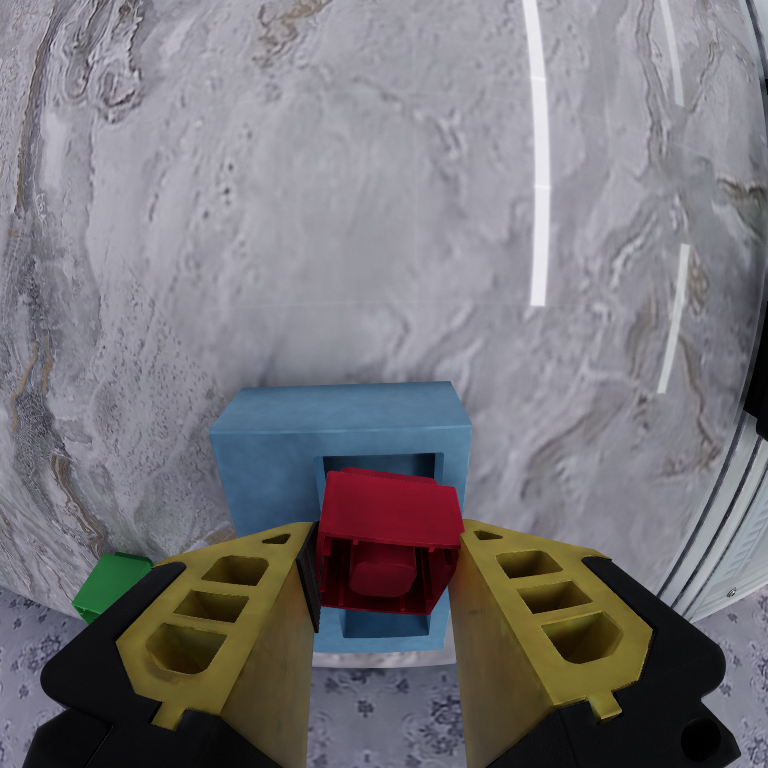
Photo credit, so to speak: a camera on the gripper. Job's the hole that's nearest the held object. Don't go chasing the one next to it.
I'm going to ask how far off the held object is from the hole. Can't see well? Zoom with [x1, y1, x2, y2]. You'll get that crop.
[200, 370, 470, 640]
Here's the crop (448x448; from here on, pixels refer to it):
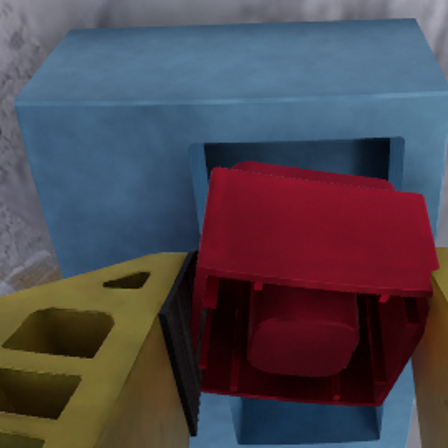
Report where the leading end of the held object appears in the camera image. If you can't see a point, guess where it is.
(301,227)
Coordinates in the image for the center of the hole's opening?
(299,225)
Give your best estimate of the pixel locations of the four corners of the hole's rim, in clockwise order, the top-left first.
(187,143), (405,136), (394,290), (210,296)
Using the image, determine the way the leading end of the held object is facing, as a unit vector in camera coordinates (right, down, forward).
[-0.01, -0.47, 0.88]
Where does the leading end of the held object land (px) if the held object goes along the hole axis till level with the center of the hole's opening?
(300,208)
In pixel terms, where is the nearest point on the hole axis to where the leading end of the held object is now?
(299,244)
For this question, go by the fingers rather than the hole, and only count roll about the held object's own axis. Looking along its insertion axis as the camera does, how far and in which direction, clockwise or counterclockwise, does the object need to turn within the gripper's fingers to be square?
It needs to turn 10.6° counterclockwise in the fingers.
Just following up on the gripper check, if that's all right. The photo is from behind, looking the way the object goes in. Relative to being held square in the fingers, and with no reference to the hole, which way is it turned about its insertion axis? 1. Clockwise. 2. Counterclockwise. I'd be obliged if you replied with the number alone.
1
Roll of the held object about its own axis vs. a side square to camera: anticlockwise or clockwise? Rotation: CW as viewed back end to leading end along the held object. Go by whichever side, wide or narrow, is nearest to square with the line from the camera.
clockwise
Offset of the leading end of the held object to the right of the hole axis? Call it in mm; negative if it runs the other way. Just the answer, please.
0.3
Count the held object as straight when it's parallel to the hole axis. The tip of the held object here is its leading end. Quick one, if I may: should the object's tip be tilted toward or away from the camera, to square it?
Away
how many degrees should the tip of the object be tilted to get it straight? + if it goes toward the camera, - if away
-6.6°
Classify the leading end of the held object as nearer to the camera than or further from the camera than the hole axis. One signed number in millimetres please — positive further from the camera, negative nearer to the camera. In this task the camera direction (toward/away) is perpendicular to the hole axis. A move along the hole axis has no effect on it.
-3.8
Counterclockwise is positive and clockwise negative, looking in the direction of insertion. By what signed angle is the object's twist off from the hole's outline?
-12.2°
